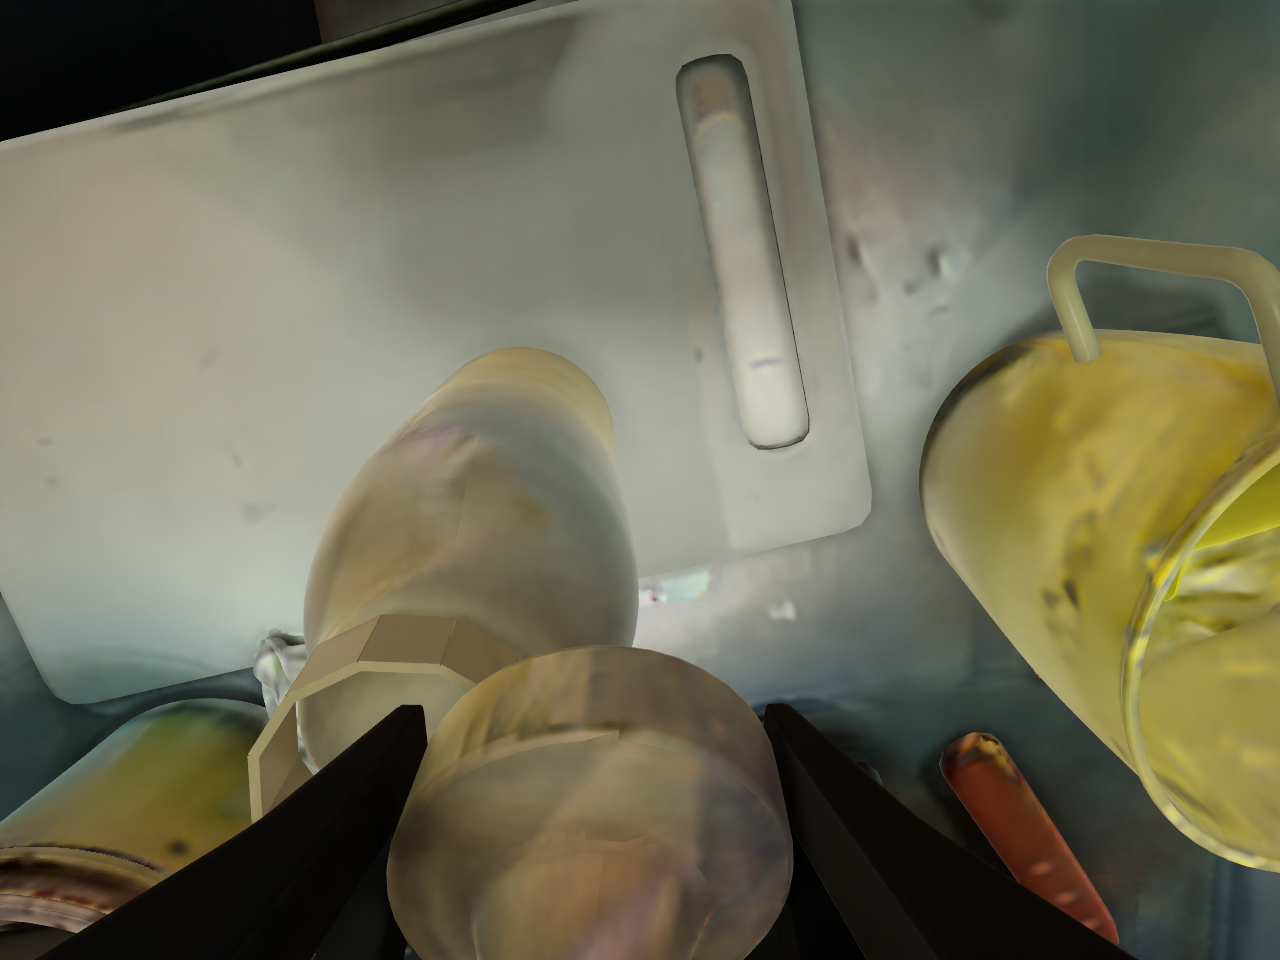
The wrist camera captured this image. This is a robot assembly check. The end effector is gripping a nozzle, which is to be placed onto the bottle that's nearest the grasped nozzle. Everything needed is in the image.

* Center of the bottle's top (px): [399, 793]
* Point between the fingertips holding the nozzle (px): [596, 740]
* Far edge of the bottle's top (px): [384, 913]
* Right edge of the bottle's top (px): [547, 810]
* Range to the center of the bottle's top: 12.2 cm
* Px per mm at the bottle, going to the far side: 6.5
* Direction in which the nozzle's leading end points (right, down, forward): [-0.05, -0.36, 0.93]
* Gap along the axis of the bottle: 4.7 mm
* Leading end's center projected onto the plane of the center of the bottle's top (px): [598, 761]
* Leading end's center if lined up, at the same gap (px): [391, 817]

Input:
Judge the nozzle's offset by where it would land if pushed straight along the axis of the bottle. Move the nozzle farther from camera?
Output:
Yes

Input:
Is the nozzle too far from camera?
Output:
No

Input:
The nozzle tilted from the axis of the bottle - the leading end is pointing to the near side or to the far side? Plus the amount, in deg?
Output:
5° to the near side

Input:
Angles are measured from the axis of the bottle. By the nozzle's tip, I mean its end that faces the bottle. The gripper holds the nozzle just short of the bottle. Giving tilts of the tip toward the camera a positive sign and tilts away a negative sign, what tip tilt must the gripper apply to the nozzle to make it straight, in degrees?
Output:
-5°
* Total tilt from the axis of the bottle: 5°
